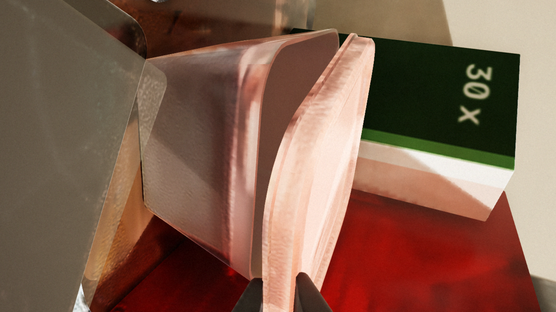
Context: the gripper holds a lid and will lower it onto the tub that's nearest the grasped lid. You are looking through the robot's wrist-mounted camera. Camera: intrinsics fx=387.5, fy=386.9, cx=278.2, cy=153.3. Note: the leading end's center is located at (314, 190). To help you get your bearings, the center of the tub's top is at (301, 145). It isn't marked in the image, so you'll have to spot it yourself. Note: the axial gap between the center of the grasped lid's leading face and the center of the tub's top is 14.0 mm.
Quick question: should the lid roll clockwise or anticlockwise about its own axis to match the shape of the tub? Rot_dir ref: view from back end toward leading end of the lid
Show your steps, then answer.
Across its leading end, its midline runs from (306, 273) to (327, 65)
Matched to the tub, that would run from (299, 291) to (335, 57)
So it's rolled about 12° anticlockwise
Answer: clockwise
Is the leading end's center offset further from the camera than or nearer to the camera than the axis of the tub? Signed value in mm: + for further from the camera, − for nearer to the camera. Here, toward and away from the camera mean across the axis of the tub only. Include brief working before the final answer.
Leading end at (314, 190), tub at (301, 145)
Gap along the axis ≈ 14.0 mm
Pushed straight on, it lands at (282, 182)
Its miss has a component of 10.1 px nearer to the camera
Scale that way ≈ 0.63 px/mm
Offset = 10.1 / 0.63 = 16.0 mm
Answer: -16.0
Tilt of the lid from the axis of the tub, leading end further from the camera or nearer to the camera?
nearer
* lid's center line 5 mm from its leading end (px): (327, 193)
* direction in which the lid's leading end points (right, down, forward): [-0.94, -0.22, 0.27]
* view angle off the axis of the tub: 75°
